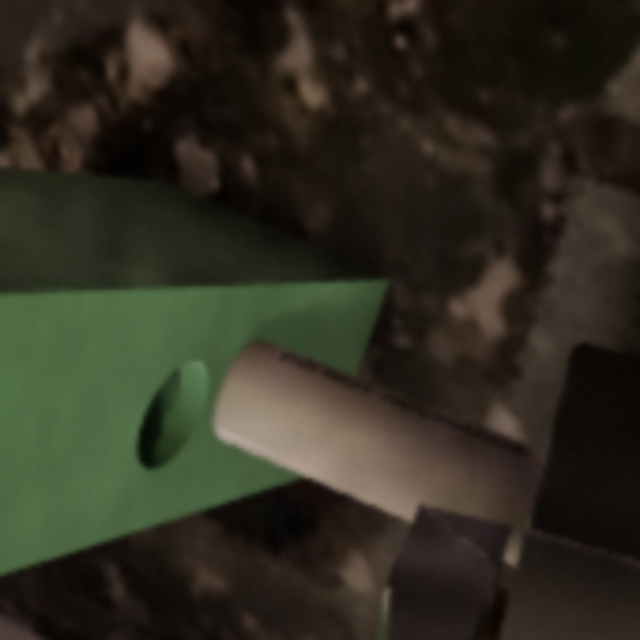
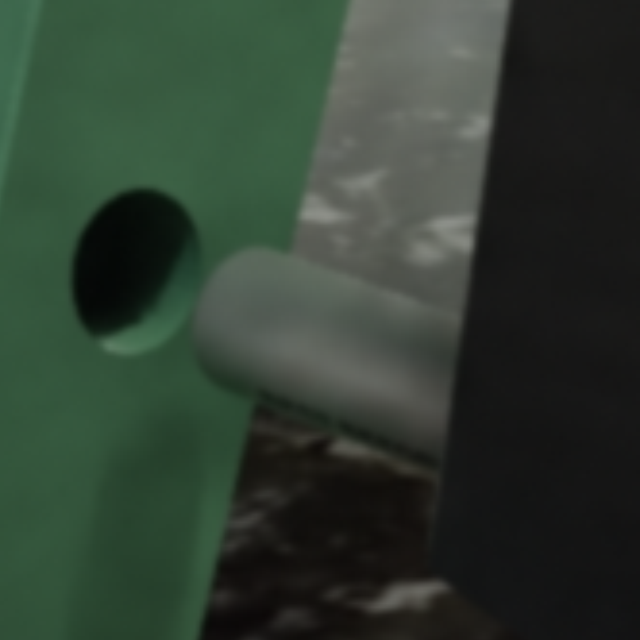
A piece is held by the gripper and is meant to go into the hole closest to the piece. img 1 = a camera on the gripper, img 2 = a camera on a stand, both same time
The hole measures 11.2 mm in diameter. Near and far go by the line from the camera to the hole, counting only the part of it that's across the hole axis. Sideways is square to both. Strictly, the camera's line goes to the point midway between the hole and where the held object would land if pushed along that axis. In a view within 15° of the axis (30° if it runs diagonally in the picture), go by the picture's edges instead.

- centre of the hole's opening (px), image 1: (173, 415)
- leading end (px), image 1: (237, 387)
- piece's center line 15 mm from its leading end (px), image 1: (371, 442)
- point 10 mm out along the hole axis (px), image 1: (256, 456)
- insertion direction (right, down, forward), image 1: [-0.87, -0.30, 0.39]
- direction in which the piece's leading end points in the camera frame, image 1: [-0.90, -0.27, 0.35]
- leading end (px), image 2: (239, 317)
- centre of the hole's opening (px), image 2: (138, 271)
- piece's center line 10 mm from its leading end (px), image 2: (349, 358)
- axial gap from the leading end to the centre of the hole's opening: 0.50 cm
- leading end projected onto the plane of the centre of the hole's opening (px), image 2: (187, 300)
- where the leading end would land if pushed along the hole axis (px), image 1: (196, 367)
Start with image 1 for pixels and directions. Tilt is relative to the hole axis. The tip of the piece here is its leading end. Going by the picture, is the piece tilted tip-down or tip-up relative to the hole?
tip-down
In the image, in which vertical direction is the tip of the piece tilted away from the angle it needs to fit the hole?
Down
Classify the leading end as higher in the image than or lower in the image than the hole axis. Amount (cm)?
higher, 0.50 cm
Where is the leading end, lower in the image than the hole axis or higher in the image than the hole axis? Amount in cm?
higher, 0.50 cm
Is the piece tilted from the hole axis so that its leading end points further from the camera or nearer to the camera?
nearer
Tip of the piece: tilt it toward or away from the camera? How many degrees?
Away, 2°
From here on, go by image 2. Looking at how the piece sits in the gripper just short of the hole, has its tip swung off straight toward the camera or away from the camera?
Its tip has swung 3° toward the camera.
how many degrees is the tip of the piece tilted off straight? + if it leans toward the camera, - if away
+3°
